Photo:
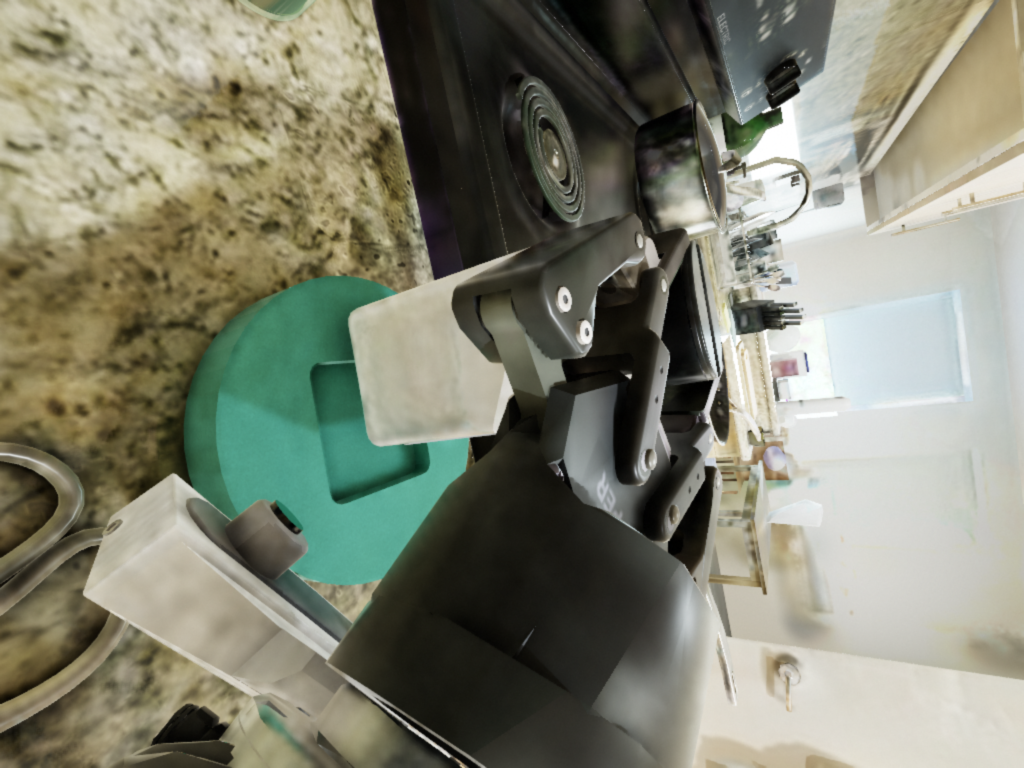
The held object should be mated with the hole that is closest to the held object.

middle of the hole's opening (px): [377, 423]
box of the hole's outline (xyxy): [307, 355, 431, 509]
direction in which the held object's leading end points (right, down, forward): [-0.84, 0.15, 0.52]
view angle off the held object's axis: 46°
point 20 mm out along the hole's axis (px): [402, 420]
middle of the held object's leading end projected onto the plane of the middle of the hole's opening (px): [390, 378]

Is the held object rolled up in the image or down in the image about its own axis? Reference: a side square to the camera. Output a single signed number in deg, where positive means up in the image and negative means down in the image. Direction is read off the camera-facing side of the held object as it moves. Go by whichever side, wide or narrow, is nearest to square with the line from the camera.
+5

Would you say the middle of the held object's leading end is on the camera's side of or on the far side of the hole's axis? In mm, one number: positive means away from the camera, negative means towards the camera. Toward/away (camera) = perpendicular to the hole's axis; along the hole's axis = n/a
+15

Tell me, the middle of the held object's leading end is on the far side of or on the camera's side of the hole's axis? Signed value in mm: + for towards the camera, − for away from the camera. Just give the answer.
-15

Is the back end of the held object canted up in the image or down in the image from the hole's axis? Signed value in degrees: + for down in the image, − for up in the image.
-1

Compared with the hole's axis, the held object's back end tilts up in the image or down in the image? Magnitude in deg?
1° up

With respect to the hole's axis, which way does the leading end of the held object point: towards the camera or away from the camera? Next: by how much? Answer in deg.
1° towards
